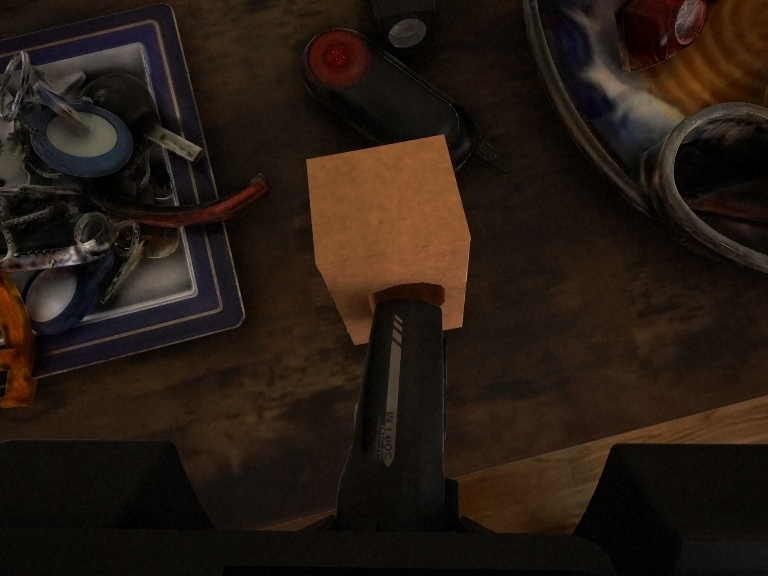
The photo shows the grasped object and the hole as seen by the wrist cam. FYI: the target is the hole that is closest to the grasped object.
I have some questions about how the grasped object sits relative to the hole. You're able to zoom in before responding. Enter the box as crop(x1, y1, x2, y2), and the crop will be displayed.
crop(230, 176, 630, 576)
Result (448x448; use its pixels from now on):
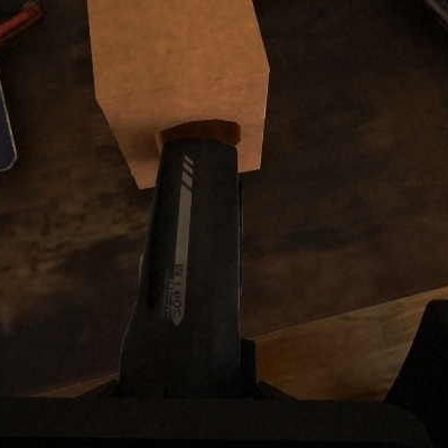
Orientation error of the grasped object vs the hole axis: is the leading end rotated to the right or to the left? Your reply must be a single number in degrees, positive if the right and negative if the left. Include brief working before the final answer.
Leading end at (199, 152)
50 mm back along its center line: (190, 302)
If it were straight, that would be at (226, 302)
The difference has a component of 34.7 px to the left
At about 3.34 px/mm, that's 34.7 / 3.34 = 10.4 mm
Its tail end leans asin(10.4 / 50) = 12° that way, so its leading end points to the right
Answer: 12
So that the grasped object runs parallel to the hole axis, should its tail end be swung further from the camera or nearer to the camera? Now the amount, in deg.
4 degrees further
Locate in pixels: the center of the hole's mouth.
(196, 141)
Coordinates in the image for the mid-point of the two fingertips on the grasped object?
(183, 394)
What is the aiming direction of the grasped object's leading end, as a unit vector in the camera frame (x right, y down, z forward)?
[0.08, -0.87, 0.49]
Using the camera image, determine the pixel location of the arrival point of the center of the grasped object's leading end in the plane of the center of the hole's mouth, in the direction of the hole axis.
(197, 139)
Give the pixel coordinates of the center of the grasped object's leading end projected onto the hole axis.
(198, 153)
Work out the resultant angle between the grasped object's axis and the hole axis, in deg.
12
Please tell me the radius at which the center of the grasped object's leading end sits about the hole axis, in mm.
1.0
